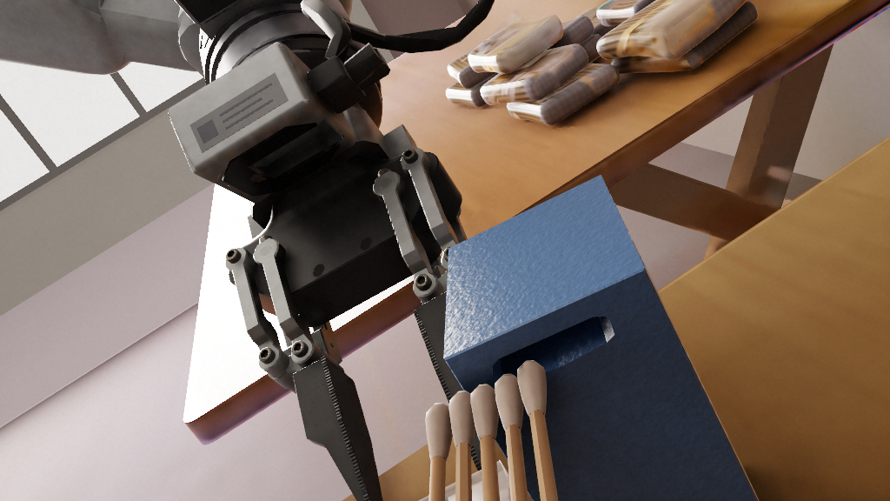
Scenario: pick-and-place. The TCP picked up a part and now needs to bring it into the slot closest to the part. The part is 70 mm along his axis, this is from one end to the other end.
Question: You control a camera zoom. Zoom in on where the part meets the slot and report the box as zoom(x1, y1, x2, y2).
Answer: zoom(240, 61, 680, 501)
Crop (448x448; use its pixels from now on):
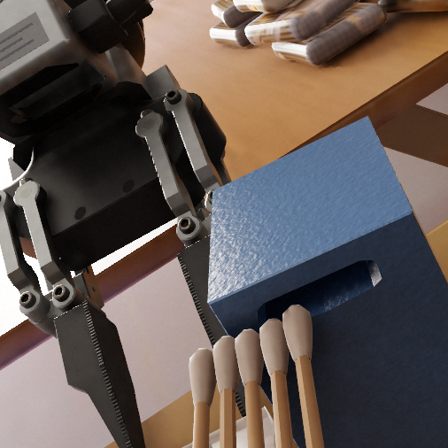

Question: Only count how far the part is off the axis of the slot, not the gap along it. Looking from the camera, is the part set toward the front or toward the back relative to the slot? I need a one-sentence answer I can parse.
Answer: It is set toward the back.

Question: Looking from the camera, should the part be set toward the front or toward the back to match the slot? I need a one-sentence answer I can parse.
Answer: It should be set toward the front.

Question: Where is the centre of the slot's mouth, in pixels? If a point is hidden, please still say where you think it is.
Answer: x=319, y=296

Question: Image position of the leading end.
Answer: x=251, y=331

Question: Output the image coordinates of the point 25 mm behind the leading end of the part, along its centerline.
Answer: x=257, y=437

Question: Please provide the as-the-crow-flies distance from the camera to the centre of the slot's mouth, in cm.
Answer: 13.6 cm

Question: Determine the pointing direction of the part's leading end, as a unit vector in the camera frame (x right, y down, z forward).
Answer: [0.02, -0.41, 0.91]

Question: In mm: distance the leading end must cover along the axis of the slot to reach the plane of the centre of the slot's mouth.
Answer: 3 mm

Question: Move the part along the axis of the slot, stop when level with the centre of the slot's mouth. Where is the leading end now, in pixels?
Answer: x=250, y=320

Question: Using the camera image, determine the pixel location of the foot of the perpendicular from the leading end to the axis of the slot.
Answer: x=321, y=307
